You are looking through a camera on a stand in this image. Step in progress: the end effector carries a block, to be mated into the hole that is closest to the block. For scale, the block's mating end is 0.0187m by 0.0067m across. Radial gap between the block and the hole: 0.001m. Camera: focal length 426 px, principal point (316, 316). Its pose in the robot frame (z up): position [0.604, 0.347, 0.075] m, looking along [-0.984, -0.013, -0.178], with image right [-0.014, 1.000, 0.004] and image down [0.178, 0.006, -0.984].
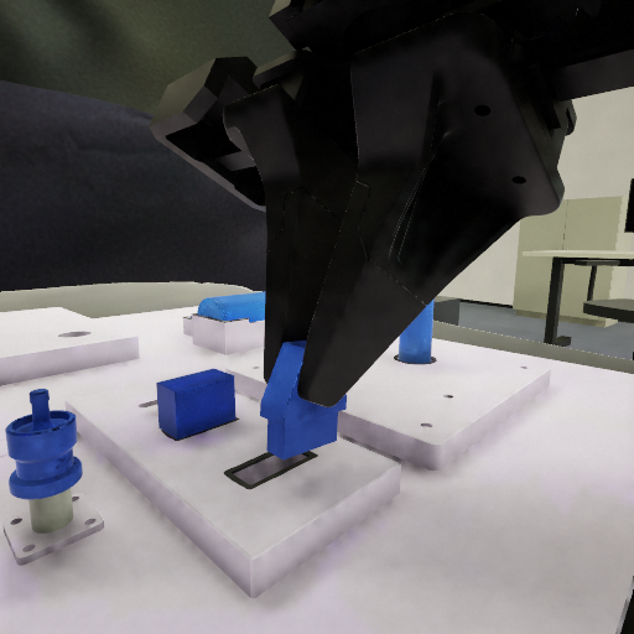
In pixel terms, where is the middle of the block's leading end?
(302, 445)
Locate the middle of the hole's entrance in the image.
(271, 463)
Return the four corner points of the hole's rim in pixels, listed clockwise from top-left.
(230, 472), (290, 445), (310, 455), (250, 485)
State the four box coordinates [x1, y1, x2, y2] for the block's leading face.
[265, 433, 336, 460]
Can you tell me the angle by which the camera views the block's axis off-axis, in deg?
67°
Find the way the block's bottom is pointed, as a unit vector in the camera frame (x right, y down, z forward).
[-0.05, 0.99, 0.11]
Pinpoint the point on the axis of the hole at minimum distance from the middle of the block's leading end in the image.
(271, 437)
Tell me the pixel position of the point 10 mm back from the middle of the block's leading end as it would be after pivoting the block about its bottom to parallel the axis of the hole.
(302, 408)
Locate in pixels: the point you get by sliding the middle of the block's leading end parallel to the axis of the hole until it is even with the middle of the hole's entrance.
(302, 473)
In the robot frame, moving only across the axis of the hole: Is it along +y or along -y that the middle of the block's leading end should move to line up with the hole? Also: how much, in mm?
-y, 9 mm
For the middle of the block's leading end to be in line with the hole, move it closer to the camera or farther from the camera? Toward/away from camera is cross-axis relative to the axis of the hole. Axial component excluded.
Farther
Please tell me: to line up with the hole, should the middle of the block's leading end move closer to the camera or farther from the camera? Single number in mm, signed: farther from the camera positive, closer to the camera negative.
5
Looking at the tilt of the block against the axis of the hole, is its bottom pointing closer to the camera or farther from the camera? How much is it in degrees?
Closer, 4°
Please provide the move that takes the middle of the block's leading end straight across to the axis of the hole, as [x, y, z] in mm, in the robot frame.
[-4.5, -8.5, 0.0]
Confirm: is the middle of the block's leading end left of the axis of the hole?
No
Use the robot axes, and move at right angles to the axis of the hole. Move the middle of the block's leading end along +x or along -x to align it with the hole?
-x
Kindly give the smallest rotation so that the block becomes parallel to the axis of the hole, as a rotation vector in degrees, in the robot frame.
[3, 4, 0]
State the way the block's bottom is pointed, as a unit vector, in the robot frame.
[0.07, -0.05, -1.00]
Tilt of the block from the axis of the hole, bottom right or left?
Left
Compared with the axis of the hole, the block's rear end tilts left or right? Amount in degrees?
Right, 3°
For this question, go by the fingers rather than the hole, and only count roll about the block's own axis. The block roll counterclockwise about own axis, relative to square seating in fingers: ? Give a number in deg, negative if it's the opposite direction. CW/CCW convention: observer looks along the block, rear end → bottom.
0
